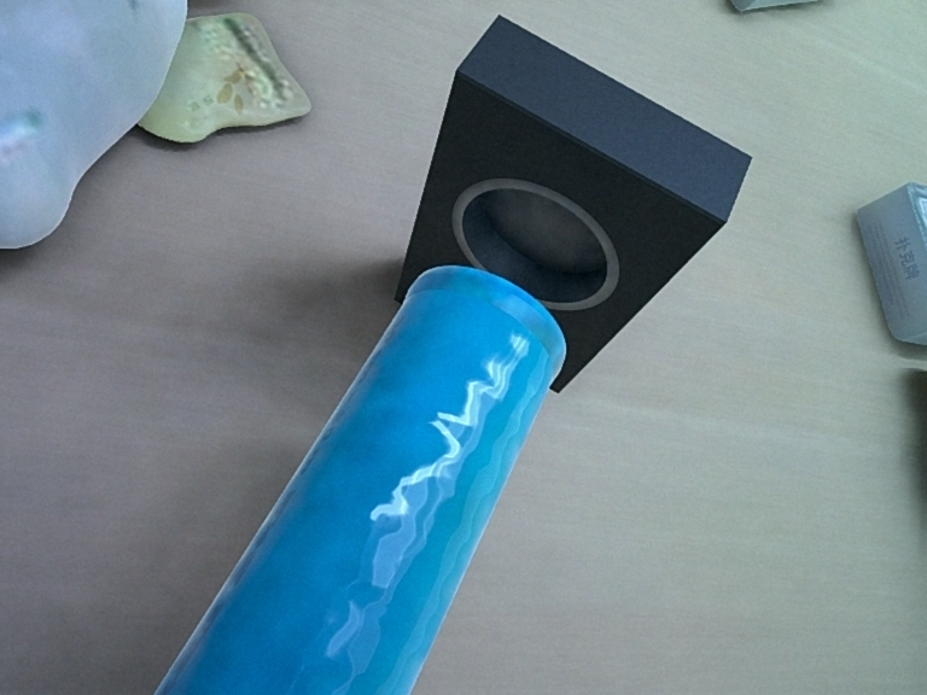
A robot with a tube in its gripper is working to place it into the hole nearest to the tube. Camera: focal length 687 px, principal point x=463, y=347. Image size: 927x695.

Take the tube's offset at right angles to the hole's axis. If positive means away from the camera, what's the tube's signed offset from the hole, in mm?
-7.3 mm
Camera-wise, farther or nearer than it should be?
Nearer
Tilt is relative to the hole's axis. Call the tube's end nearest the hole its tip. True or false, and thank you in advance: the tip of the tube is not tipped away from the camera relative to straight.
False
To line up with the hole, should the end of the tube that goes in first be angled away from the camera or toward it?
toward
